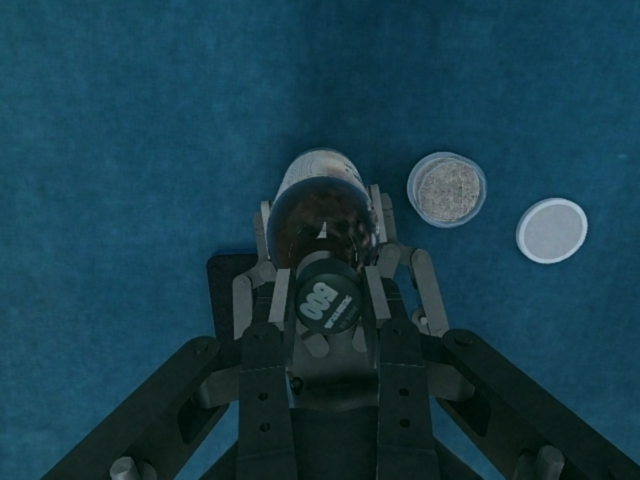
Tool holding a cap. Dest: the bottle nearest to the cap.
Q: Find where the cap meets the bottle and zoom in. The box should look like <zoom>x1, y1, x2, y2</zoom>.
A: <zoom>270, 230, 400, 360</zoom>
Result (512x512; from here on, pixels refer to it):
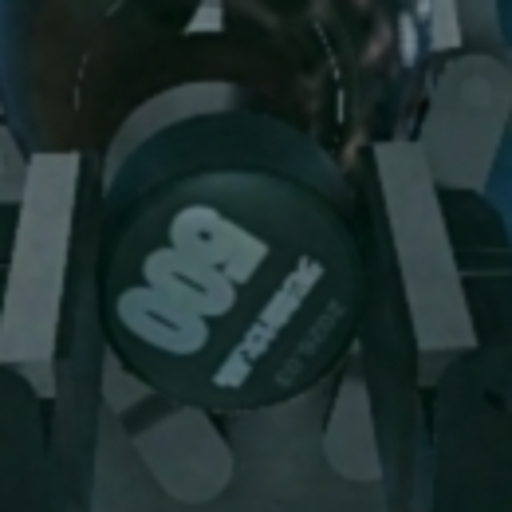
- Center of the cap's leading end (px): (228, 228)
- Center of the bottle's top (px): (211, 182)
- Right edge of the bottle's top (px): (319, 179)
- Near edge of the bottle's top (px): (208, 80)
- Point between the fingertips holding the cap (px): (229, 256)
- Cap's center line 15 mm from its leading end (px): (231, 293)
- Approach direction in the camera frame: [0.00, -0.33, 0.94]
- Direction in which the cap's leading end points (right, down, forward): [0.00, -0.33, 0.95]
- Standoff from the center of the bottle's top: 4.3 mm
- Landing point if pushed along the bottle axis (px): (227, 212)
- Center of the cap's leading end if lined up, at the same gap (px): (211, 198)
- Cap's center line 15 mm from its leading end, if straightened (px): (230, 294)

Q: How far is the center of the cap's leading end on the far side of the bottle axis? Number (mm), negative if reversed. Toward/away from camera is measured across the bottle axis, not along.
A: +3.7

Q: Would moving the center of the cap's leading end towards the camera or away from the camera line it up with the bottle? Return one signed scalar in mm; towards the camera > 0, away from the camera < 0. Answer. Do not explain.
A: +3.7
